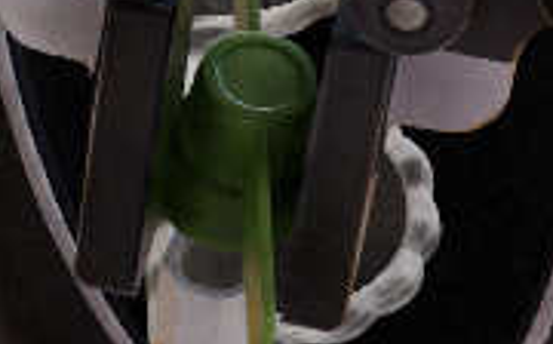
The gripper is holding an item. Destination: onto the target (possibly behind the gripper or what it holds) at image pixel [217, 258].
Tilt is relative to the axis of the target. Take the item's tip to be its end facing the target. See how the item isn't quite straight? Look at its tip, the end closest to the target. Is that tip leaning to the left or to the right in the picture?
Left

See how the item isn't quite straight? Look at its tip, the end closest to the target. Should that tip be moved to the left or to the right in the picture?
Right

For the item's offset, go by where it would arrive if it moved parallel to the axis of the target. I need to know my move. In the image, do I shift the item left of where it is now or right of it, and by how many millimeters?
Left of it, 1 mm

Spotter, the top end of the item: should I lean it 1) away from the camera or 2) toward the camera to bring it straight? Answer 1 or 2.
1

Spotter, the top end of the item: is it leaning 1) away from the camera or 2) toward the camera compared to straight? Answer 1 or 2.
2

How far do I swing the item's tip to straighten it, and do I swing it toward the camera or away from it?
7°, toward the camera
